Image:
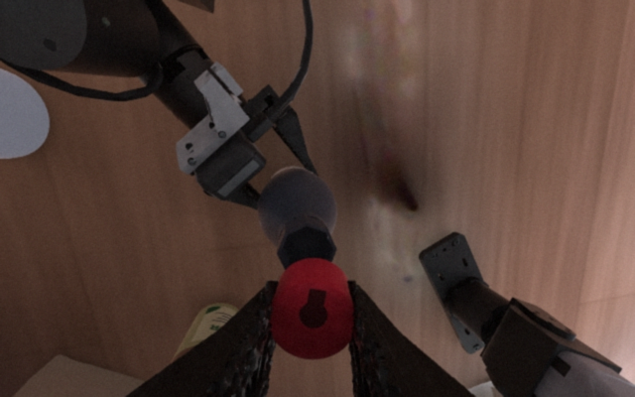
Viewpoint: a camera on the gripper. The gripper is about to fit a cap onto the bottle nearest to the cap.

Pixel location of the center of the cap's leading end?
(313, 291)
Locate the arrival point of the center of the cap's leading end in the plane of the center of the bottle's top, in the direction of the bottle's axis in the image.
(312, 285)
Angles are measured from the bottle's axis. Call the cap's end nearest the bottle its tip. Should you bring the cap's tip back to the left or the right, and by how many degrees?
The left, 9°
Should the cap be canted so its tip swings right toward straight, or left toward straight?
Left
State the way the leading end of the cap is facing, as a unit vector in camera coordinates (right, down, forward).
[0.02, -0.19, 0.98]
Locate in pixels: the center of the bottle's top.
(307, 251)
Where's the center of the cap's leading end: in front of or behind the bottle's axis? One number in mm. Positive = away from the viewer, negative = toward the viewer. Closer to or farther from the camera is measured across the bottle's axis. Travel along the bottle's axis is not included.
16.5
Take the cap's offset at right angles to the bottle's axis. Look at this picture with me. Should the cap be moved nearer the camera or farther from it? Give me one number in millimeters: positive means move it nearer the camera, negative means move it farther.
+16.5 mm
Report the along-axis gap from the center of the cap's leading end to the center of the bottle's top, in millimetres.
4.6 mm
